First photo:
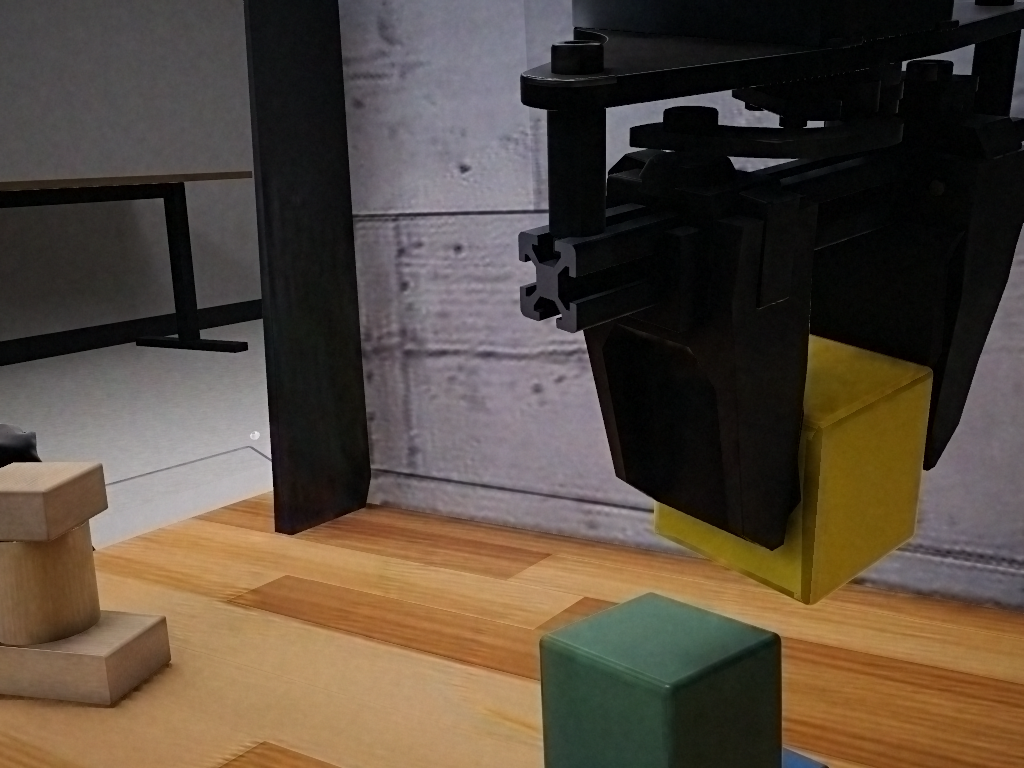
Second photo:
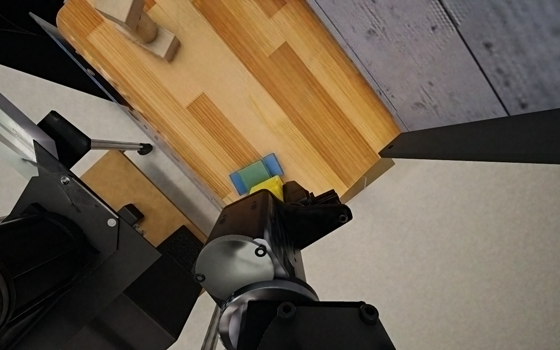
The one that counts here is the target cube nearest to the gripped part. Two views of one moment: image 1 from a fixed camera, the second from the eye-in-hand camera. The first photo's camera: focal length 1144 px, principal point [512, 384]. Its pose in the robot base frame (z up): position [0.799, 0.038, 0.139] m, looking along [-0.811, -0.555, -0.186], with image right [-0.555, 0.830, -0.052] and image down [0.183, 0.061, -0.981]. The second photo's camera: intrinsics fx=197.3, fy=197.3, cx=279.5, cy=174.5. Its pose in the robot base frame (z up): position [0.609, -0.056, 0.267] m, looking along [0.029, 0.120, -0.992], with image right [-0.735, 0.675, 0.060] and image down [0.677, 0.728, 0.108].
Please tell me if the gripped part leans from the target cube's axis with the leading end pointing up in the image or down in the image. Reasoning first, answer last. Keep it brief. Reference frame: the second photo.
Leading end at [271, 194]
10 mm back along its center line: [271, 198]
If it were straight, that would be at [271, 196]
The difference has a component of 2.2 px down in the image
At about 1.07 px/mm, that's 2.2 / 1.07 = 2.1 mm
Its rear end leans asin(2.1 / 10) = 12° that way, so its leading end points up in the image
Answer: Up

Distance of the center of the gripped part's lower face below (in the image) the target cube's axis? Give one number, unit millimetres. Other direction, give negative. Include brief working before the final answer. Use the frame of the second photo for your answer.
Leading end at [271, 194], target cube at [255, 177]
Gap along the axis ≈ 19.2 mm
Pushed straight on, it lands at [271, 190]
Its miss has a component of 12.8 px down in the image
Scale that way ≈ 0.94 px/mm
Offset = 12.8 / 0.94 = 13.6 mm
Answer: 13.6

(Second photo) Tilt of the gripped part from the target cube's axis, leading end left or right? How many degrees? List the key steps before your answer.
Leading end at [271, 194]
10 mm back along its center line: [271, 198]
If it were straight, that would be at [271, 196]
The difference has a component of 0.4 px left
At about 1.09 px/mm, that's 0.4 / 1.09 = 0.4 mm
Its rear end leans asin(0.4 / 10) = 2° that way, so its leading end points right
Answer: Right, 2°

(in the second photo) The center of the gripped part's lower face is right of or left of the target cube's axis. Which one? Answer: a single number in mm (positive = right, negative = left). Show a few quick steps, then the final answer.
Leading end at [271, 194], target cube at [255, 177]
Gap along the axis ≈ 19.2 mm
Pushed straight on, it lands at [271, 190]
Its miss has a component of 15.4 px right
Scale that way ≈ 0.95 px/mm
Offset = 15.4 / 0.95 = 16.2 mm
Answer: 16.2

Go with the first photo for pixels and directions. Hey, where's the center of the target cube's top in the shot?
[658, 633]

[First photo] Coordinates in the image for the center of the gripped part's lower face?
[782, 536]

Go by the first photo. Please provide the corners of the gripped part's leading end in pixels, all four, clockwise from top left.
[647, 536], [762, 474], [920, 536], [808, 613]

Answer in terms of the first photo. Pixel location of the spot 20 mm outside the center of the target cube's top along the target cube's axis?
[655, 519]

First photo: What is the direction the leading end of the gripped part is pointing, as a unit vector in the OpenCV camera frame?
[0.04, 0.92, 0.39]

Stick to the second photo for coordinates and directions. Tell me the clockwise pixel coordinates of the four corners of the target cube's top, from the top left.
[236, 171], [261, 158], [274, 184], [250, 196]

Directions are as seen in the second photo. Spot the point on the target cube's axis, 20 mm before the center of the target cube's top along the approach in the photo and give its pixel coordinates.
[254, 180]

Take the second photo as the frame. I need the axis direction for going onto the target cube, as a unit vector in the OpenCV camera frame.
[-0.06, -0.11, 0.99]

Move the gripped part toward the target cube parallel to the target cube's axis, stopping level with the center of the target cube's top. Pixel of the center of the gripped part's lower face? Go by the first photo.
[783, 650]

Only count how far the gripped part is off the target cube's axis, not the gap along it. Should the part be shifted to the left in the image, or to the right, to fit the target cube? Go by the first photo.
It should be shifted to the left.

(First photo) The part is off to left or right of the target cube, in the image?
Right
